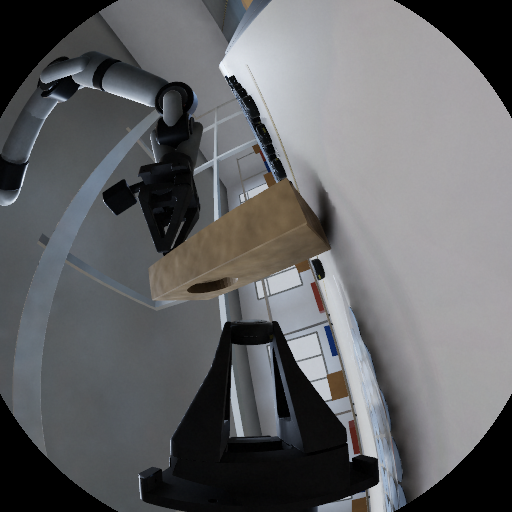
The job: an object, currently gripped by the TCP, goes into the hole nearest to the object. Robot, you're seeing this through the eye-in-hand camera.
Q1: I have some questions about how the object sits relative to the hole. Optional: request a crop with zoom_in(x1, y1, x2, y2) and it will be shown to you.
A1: zoom_in(150, 200, 340, 390)
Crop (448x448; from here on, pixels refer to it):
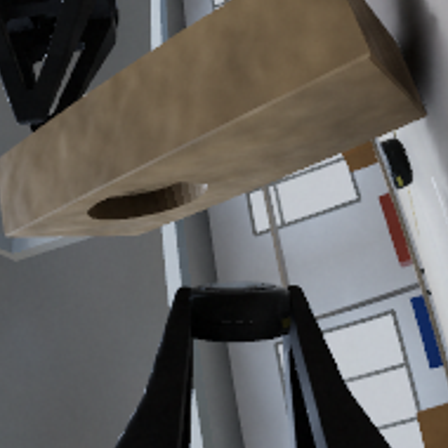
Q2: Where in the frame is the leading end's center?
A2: (236, 283)
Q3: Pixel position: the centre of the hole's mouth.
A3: (148, 202)
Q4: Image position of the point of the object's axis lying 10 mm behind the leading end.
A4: (237, 321)
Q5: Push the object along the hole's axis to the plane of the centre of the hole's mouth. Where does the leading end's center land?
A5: (209, 182)
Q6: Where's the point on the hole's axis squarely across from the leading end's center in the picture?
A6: (172, 300)
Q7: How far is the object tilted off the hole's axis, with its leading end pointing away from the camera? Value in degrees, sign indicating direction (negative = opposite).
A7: -8
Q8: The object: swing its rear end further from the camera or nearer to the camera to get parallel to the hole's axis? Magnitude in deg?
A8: 8° nearer
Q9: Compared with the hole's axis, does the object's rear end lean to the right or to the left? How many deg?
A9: 14° left
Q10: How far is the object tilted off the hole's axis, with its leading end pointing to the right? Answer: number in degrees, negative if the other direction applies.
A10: 14
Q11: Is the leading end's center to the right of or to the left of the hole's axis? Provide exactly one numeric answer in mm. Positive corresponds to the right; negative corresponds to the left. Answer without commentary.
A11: 17.9
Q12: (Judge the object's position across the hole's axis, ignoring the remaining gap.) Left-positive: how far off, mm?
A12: -17.9 mm
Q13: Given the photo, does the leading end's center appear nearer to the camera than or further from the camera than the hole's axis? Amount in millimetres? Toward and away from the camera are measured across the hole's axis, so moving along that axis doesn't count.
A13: Unclear from this view: somewhere between 14.0 mm nearer and 2.0 mm nearer. A closer look or another angle would help.
